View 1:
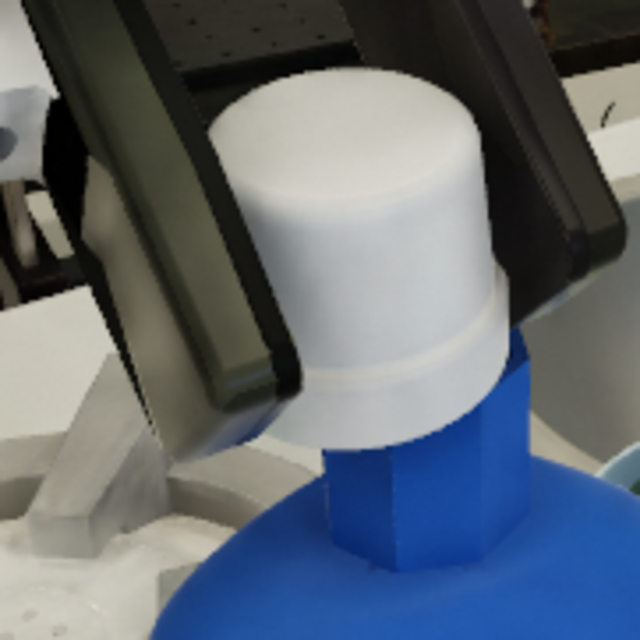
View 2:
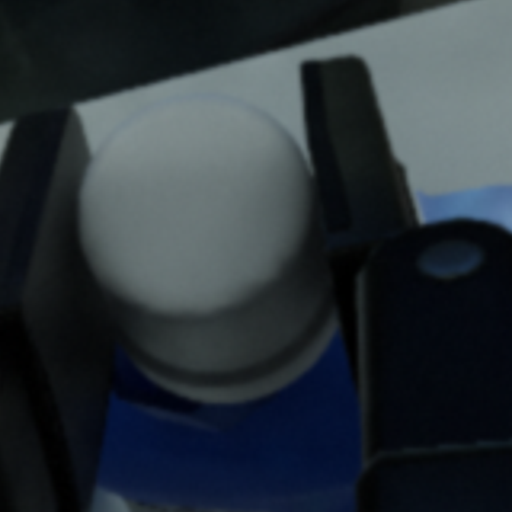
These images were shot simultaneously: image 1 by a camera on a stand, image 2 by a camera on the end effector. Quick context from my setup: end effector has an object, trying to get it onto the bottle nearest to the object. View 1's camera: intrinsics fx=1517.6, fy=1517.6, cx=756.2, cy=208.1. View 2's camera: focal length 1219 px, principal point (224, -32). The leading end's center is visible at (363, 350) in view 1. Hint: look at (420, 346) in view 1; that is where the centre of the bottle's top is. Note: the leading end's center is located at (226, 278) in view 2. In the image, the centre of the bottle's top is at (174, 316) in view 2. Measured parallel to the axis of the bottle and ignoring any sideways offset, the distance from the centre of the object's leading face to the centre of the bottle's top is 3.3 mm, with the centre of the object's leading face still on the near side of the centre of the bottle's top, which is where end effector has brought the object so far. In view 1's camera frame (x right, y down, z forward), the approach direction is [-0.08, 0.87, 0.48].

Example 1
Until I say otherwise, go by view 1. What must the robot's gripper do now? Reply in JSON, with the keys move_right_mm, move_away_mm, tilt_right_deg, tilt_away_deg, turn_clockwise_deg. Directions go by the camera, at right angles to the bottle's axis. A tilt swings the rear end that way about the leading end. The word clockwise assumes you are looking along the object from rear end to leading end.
{"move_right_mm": 5.0, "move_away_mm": 4.8, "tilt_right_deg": 1, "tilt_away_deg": 6, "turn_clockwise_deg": 0}
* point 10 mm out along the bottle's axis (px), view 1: (416, 253)
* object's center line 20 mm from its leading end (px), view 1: (345, 162)
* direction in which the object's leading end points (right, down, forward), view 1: [-0.08, 0.81, 0.58]
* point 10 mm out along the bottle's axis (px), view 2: (151, 297)
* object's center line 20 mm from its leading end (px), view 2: (197, 209)
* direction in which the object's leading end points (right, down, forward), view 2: [0.13, 0.53, 0.84]
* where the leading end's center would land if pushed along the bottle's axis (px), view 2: (232, 284)
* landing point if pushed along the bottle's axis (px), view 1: (365, 380)
